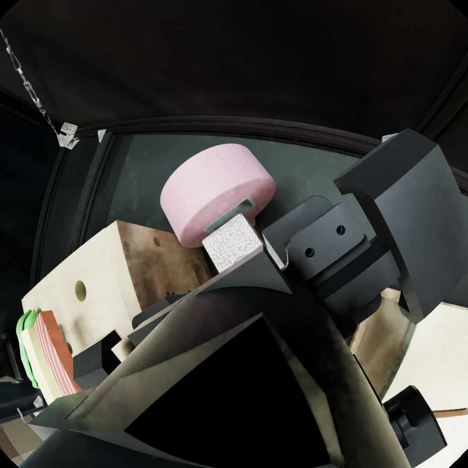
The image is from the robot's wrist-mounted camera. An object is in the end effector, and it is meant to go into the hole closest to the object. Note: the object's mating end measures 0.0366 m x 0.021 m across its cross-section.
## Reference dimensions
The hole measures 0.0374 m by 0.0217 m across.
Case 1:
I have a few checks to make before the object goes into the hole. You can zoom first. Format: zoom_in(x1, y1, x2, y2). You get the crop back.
zoom_in(160, 160, 290, 290)
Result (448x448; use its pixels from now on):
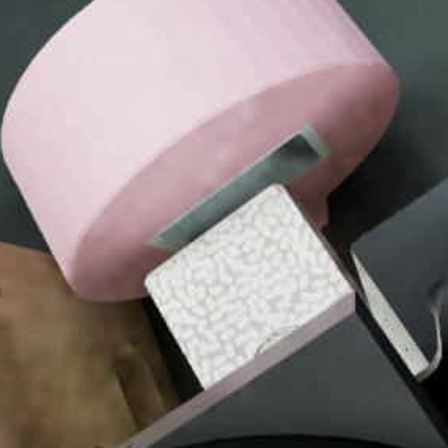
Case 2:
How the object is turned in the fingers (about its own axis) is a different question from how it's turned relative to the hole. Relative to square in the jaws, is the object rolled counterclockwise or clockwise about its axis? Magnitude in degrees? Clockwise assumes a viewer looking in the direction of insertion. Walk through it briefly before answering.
Across its leading end, its midline runs from [161, 285] to [291, 193]
Square in the fingers, that would run from [162, 286] to [291, 192]
So it's rolled about 1° clockwise
Answer: Clockwise, 1 degree
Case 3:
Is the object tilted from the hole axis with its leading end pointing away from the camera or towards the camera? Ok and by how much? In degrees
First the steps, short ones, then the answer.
Leading end at [225, 240]
20 mm back along its center line: [270, 313]
If it were straight, that would be at [273, 314]
The difference has a component of 1.6 px towards the camera
At about 0.86 px/mm, that's 1.6 / 0.86 = 1.9 mm
Its back end leans asin(1.9 / 20) = 5° that way, so its leading end points away from the camera
Answer: Away, 5 degrees
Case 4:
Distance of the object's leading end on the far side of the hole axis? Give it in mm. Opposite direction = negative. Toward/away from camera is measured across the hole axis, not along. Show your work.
Leading end at [225, 240], hole at [243, 195]
Gap along the axis ≈ 5.4 mm
Pushed straight in, it lands at [213, 220]
Its miss has a component of 5.3 px away from the camera
Scale that way ≈ 1.47 px/mm
Offset = 5.3 / 1.47 = 3.6 mm
Answer: 3.6
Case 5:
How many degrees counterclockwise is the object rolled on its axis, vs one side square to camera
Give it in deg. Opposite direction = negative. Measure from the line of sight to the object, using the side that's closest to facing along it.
10
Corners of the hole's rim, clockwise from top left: [157, 236], [300, 132], [321, 158], [193, 250]
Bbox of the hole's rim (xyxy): [157, 132, 321, 250]
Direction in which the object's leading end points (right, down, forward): [-0.50, -0.79, 0.35]
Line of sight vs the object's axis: 67 degrees
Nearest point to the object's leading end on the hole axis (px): [255, 215]
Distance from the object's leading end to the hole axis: 9.4 mm
